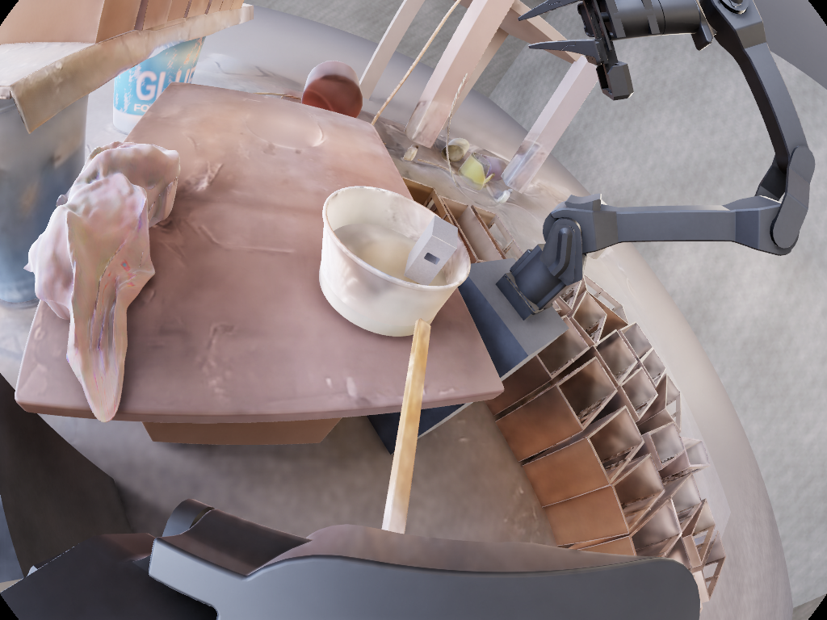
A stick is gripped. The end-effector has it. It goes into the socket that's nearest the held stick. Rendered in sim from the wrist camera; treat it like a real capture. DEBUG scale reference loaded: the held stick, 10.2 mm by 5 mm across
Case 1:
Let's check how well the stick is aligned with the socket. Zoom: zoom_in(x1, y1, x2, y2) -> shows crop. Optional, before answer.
zoom_in(360, 200, 540, 380)
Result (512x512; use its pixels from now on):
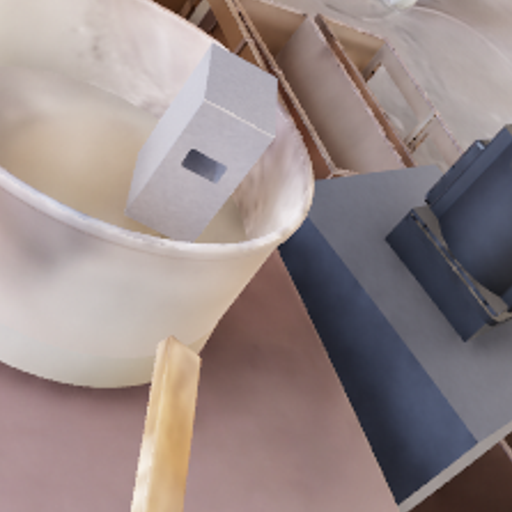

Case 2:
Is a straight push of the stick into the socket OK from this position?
Not yet. Twist the stick 14 degrees anticlockwise, as seen from its rear end. Then push it straight in.

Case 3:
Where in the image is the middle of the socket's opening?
(204, 166)

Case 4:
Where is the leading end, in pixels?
(179, 350)

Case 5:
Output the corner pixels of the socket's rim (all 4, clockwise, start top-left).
(191, 147), (228, 167), (216, 184), (179, 165)

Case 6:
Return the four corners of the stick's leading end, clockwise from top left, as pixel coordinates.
(156, 343), (171, 333), (202, 356), (187, 366)

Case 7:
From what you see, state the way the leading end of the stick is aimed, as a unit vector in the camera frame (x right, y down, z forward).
[0.12, -0.67, 0.73]

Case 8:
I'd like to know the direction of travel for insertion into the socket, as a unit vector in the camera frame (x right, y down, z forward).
[0.12, -0.68, 0.72]

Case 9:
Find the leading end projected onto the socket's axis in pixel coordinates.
(178, 350)

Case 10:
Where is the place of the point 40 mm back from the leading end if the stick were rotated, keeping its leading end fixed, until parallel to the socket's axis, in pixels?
(160, 488)

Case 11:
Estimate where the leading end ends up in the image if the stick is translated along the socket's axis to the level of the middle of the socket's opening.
(205, 166)

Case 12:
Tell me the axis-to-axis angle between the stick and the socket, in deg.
1 degree
